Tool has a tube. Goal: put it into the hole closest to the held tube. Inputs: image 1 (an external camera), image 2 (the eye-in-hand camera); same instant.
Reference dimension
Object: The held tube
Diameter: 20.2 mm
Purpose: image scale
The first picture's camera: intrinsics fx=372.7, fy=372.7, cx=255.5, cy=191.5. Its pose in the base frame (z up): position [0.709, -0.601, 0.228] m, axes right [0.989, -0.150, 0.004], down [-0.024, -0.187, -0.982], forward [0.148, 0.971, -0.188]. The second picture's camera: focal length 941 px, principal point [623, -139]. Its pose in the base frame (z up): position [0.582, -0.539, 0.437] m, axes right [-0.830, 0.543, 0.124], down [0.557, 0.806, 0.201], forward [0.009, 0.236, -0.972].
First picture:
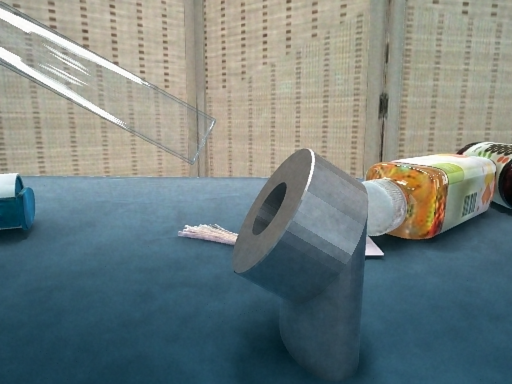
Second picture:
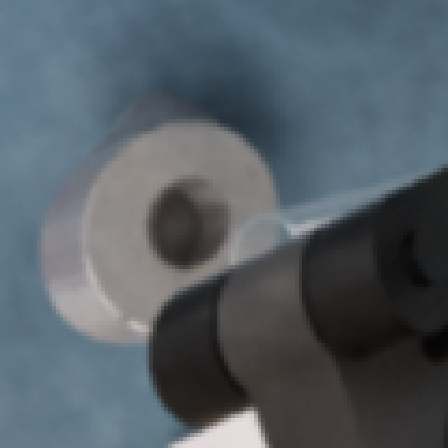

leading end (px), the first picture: [204, 142]

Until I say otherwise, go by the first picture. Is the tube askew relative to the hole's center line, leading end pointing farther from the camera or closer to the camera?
closer

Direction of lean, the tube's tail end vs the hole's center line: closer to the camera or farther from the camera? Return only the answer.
farther

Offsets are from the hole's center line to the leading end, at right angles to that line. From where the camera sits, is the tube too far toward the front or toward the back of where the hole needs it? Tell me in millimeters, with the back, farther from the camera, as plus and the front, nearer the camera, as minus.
+10.2 mm

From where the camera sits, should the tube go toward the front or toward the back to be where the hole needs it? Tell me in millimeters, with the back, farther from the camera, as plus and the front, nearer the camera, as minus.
-10.2 mm
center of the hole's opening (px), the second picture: [190, 221]
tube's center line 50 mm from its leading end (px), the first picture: [83, 77]
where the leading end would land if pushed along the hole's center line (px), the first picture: [274, 185]
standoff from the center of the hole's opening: 33.0 mm
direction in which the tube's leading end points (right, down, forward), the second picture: [-0.82, 0.34, 0.46]

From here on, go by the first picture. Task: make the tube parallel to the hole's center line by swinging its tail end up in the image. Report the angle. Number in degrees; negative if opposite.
3

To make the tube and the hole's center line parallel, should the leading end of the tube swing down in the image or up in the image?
down
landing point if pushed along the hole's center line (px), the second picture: [194, 275]
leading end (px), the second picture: [265, 257]
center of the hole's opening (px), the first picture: [268, 208]
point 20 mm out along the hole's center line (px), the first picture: [224, 182]

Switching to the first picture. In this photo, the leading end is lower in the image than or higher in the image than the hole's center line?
higher

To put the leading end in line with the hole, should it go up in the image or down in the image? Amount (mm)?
down, 9.0 mm
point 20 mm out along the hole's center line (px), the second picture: [231, 209]

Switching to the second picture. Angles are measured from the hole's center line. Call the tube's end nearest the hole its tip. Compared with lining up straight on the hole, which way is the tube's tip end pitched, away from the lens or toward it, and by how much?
Toward the lens, 5°

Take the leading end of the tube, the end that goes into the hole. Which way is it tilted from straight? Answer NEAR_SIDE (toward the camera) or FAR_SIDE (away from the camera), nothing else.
NEAR_SIDE
